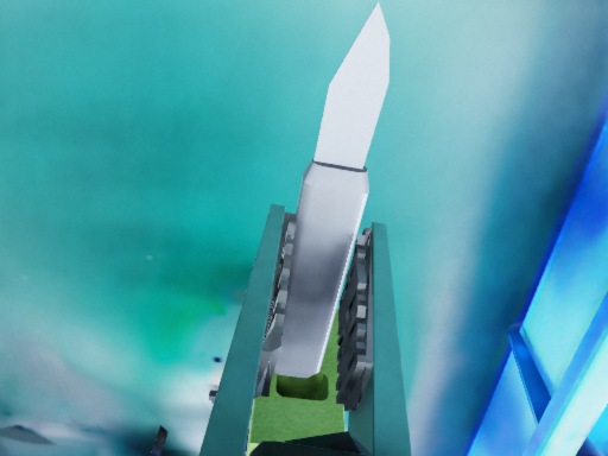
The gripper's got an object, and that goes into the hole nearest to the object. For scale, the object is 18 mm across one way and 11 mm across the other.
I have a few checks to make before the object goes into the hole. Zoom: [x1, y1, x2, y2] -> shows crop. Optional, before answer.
[120, 116, 460, 456]
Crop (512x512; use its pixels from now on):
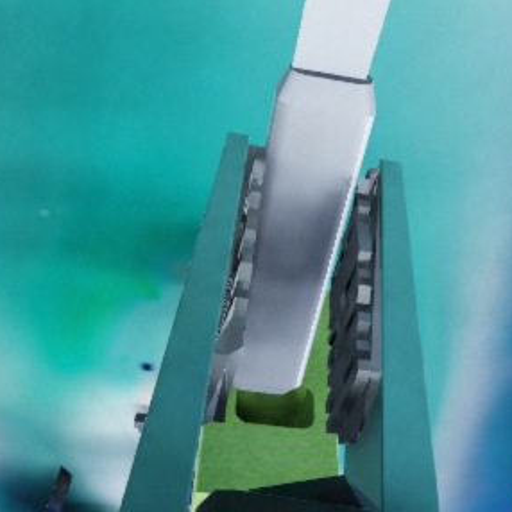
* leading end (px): (259, 378)
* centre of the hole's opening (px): (275, 403)
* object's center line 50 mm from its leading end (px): (302, 195)
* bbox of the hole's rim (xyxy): [234, 378, 314, 430]
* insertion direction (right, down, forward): [-0.15, 0.81, 0.56]
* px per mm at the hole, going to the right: 3.9
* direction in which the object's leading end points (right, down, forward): [-0.18, 0.85, 0.50]
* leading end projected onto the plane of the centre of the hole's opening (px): (247, 436)
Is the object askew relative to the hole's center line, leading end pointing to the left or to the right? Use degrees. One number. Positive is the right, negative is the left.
-1
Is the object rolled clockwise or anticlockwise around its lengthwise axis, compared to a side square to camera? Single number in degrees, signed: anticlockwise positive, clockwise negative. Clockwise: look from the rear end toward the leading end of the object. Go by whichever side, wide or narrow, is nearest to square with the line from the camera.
+8
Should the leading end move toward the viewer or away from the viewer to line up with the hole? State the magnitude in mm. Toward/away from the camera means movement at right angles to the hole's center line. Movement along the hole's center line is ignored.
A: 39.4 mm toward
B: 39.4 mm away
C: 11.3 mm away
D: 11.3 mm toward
C
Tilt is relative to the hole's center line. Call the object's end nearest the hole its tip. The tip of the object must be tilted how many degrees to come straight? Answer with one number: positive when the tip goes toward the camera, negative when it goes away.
-4°
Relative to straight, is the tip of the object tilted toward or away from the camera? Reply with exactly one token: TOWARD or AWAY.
TOWARD
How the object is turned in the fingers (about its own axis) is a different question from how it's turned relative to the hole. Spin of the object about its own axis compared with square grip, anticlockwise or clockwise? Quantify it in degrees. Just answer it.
anticlockwise, 2 deg
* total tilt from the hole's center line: 4 deg
